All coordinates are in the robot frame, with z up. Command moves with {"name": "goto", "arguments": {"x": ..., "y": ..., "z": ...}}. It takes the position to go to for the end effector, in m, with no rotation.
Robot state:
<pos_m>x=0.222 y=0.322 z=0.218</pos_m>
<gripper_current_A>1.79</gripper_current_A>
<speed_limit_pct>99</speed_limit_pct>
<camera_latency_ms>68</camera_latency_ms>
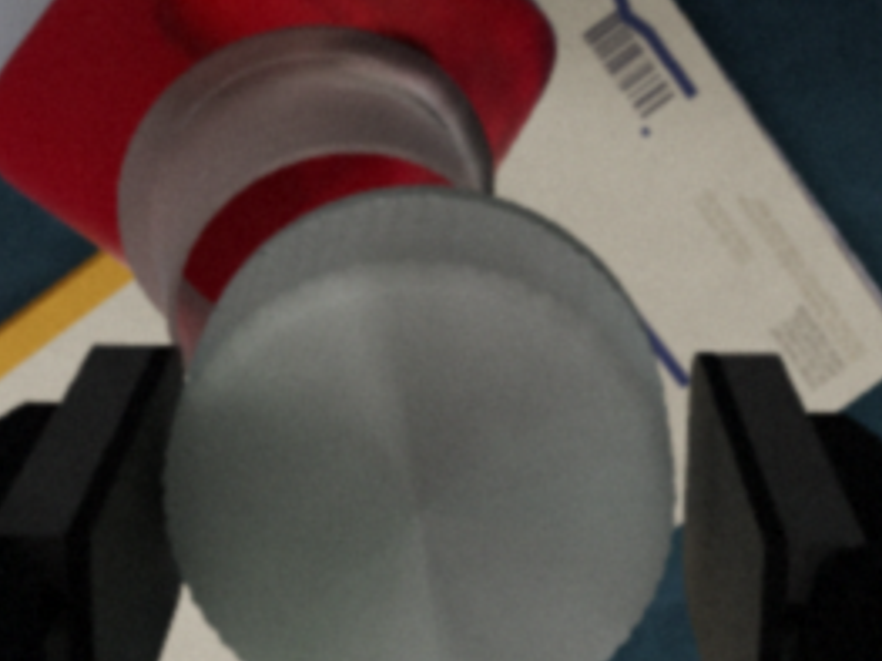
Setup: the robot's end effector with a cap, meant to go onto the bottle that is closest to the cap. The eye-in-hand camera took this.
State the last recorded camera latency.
68 ms
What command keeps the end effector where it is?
{"name": "goto", "arguments": {"x": 0.222, "y": 0.322, "z": 0.218}}
